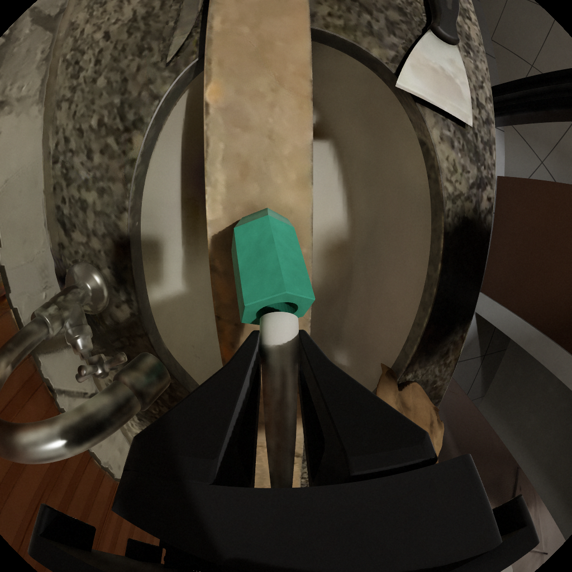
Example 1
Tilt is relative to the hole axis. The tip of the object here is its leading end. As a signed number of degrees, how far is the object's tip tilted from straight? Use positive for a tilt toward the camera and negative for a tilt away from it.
-4°
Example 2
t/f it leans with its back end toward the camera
true
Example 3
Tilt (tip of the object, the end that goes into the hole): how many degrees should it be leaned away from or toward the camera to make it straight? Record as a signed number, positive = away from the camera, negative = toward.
-4°
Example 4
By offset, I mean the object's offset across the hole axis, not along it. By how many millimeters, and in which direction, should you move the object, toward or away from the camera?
2 mm toward the camera
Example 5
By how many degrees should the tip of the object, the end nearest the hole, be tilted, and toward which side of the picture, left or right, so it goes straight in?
10° to the left
